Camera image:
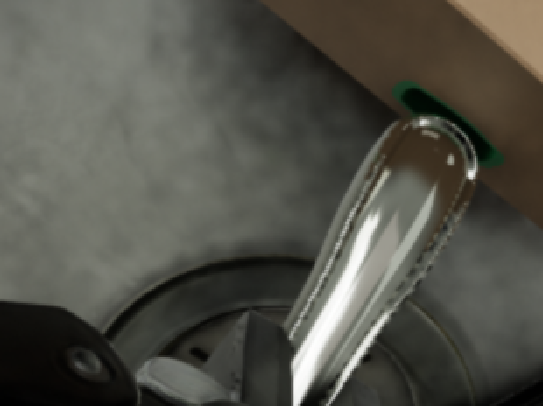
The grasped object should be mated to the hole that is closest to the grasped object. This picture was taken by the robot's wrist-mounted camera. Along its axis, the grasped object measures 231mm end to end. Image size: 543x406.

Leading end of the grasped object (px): (448, 127)
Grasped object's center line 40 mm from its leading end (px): (345, 305)
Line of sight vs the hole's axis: 62 degrees
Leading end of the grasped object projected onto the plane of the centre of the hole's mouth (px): (450, 125)

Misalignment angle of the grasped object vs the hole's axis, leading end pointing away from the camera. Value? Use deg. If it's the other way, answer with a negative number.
2

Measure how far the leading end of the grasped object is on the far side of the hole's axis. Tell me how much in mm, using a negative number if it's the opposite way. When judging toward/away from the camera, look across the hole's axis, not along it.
-0.6
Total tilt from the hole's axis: 3 degrees
